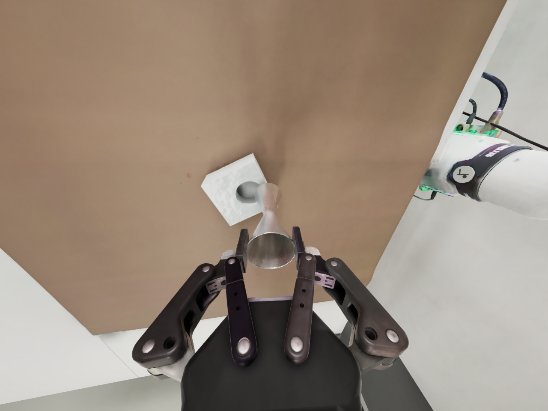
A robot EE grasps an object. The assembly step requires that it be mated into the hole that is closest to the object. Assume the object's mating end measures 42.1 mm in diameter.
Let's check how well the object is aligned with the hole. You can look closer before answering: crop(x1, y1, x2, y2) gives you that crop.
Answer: crop(220, 160, 330, 270)
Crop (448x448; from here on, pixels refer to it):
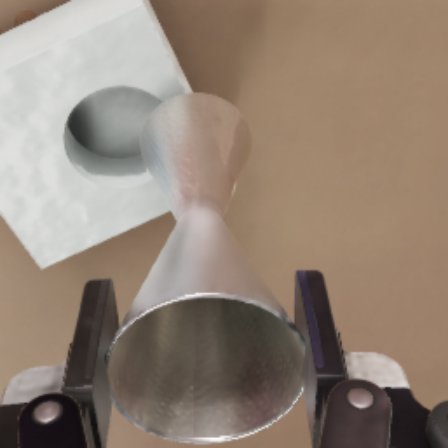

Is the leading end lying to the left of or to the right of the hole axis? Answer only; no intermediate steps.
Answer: Right

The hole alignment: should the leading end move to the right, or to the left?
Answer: Left

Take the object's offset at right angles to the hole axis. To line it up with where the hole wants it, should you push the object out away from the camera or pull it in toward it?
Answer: Pull in

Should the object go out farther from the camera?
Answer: No
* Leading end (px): (196, 144)
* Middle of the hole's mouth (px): (121, 139)
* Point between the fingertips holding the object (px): (205, 299)
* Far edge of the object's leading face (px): (204, 191)
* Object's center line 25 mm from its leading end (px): (197, 177)
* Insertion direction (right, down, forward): [-0.17, -0.49, 0.85]
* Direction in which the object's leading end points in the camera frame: [-0.05, -0.51, 0.86]
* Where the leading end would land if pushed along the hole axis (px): (193, 134)
